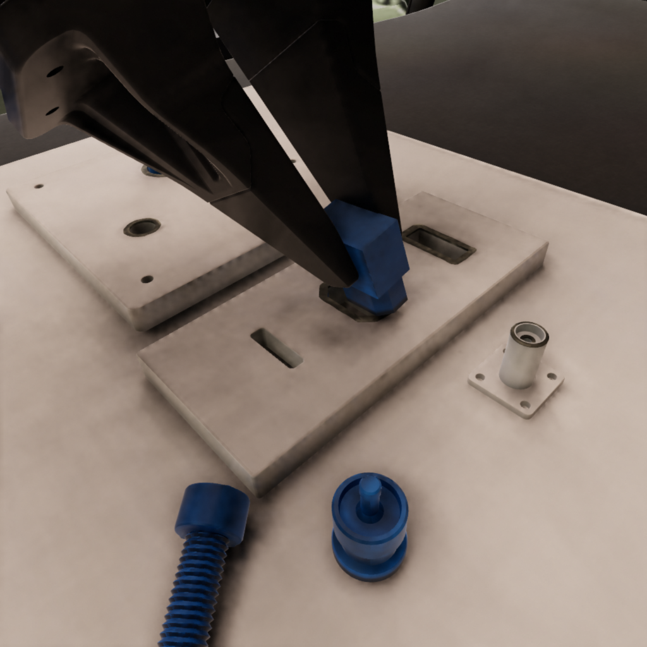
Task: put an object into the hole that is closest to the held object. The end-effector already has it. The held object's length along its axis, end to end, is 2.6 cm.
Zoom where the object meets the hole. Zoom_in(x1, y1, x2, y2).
zoom_in(300, 200, 480, 380)
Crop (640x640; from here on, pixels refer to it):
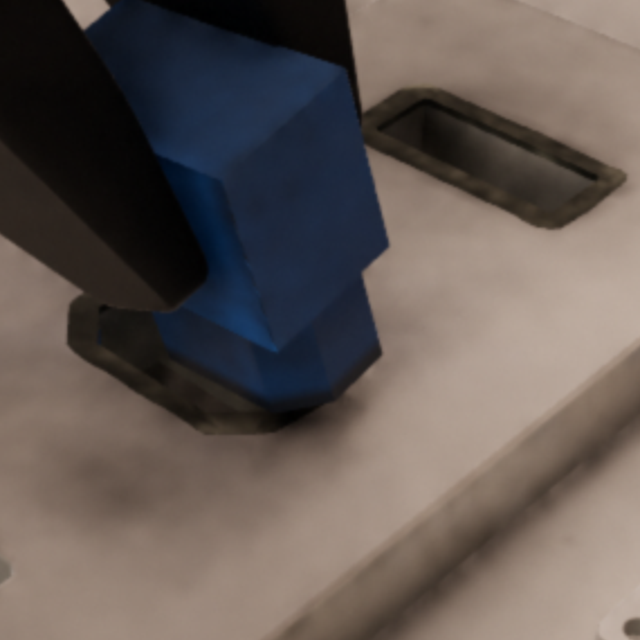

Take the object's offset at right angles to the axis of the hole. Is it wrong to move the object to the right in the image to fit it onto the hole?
Yes

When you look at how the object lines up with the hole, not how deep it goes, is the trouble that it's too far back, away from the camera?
No

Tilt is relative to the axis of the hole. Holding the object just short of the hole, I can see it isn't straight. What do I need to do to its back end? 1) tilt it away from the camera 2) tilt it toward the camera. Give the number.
1

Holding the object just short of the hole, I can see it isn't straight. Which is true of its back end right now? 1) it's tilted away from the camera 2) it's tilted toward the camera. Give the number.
2
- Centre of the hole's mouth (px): [194, 347]
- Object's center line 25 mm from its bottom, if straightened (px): [265, 58]

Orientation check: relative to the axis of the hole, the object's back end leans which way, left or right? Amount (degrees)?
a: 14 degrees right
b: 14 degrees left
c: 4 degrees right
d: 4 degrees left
b

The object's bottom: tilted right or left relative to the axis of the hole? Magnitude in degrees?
Right, 14 degrees
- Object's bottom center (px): [259, 349]
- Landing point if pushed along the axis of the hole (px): [258, 372]
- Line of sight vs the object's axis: 47 degrees
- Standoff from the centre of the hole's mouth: 2.3 mm
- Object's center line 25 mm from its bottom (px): [173, 86]
